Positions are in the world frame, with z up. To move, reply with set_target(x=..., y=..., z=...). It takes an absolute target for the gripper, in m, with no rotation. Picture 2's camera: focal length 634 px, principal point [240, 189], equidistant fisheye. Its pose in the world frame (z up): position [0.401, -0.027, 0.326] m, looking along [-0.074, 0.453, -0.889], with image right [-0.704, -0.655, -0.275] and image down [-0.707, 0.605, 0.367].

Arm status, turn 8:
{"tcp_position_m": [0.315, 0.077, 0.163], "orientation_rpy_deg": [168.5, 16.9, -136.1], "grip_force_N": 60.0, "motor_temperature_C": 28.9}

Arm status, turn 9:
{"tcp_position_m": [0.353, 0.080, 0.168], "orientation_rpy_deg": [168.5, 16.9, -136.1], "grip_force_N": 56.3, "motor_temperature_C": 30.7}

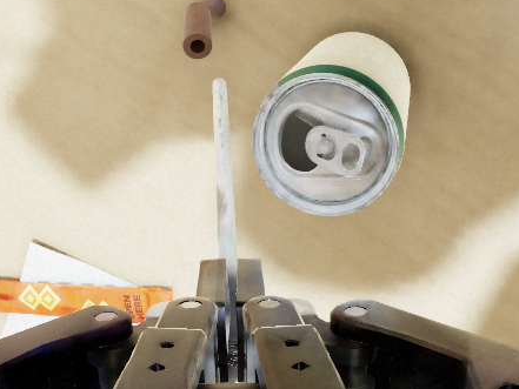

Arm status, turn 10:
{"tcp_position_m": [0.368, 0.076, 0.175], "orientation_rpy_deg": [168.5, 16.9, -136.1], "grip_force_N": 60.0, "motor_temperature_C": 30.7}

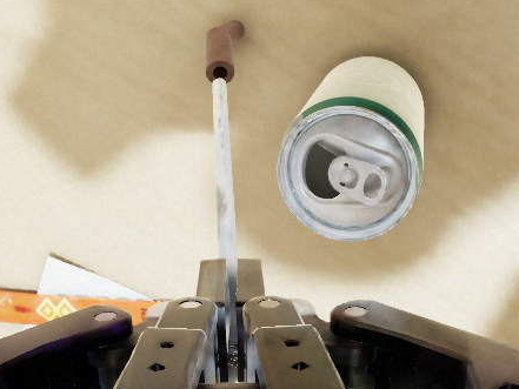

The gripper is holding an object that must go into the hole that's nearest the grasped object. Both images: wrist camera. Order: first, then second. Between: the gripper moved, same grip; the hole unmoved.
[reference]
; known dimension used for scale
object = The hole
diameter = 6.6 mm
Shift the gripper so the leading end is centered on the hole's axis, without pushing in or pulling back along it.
set_target(x=0.366, y=0.077, z=0.174)
